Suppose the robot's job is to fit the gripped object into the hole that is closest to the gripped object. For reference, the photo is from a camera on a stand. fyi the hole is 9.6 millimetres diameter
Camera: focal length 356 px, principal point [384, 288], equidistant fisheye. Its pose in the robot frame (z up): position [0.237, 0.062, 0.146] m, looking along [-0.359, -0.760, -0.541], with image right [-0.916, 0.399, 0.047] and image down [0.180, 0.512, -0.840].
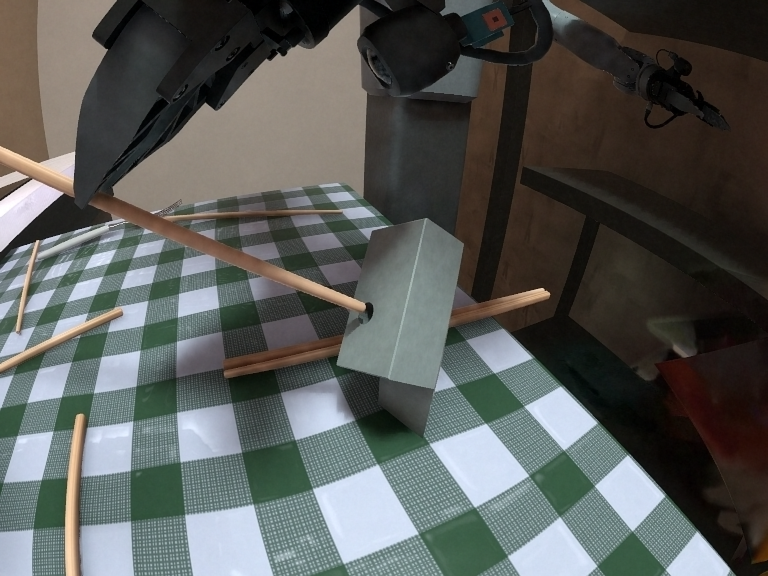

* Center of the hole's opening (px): [365, 313]
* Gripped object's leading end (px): [364, 308]
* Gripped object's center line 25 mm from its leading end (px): [307, 286]
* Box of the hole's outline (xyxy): [358, 302, 373, 324]
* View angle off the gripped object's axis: 69°
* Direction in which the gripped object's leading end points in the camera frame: [0.85, 0.36, 0.38]
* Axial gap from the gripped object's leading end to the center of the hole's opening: 2 mm
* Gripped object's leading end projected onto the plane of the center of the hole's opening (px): [368, 310]
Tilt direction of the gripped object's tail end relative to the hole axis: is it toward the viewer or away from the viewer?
Away
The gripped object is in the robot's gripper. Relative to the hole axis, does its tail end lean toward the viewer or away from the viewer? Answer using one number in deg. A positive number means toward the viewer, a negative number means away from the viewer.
-15
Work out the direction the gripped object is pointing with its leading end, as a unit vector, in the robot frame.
[-0.85, 0.24, -0.47]
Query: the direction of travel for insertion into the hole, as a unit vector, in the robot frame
[-0.82, 0.00, -0.57]
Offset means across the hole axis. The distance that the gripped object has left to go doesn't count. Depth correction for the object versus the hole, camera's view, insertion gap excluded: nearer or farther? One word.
farther
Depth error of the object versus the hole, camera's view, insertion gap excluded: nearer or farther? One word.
nearer
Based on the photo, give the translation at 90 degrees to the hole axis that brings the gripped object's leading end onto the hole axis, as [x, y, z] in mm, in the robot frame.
[1.1, -0.7, -1.6]
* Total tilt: 15°
